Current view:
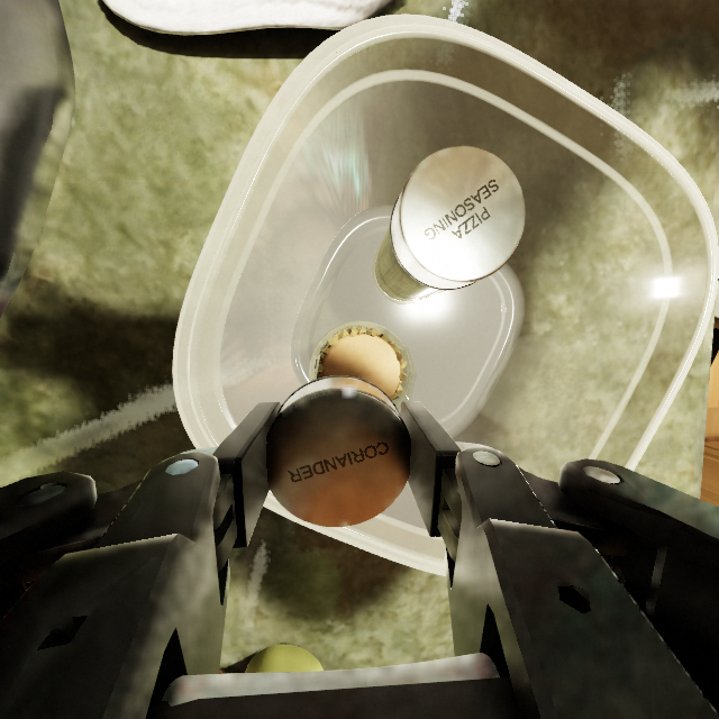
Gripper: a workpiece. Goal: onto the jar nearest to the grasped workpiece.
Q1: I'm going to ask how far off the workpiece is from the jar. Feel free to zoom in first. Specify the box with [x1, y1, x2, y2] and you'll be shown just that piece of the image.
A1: [160, 190, 560, 590]
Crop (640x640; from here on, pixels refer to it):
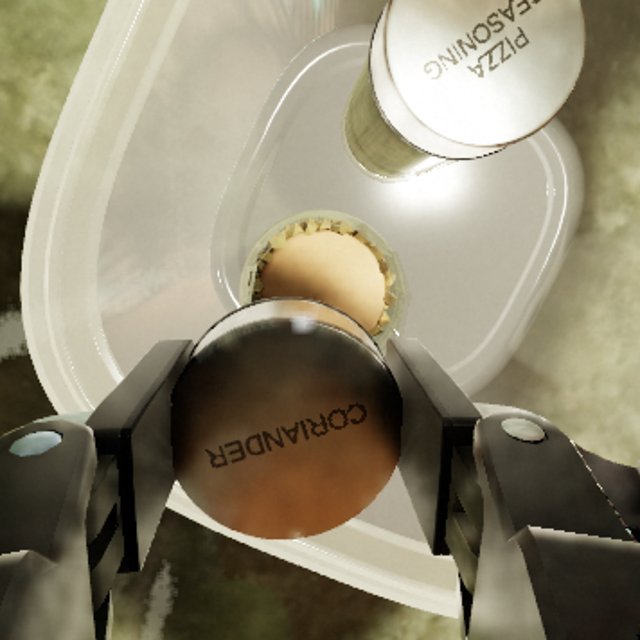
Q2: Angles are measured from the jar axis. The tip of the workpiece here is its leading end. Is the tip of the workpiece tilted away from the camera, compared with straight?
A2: No
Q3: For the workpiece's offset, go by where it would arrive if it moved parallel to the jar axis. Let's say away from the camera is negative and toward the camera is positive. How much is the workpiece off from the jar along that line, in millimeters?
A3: -18.7 mm
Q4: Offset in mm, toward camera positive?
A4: -18.7 mm
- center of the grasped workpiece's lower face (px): [287, 399]
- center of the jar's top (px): [326, 301]
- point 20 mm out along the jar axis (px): [335, 320]
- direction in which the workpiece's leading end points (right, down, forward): [-0.07, -0.15, 0.99]
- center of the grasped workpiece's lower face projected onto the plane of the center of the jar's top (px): [287, 391]
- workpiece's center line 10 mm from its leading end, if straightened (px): [286, 419]
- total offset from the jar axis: 21.8 mm
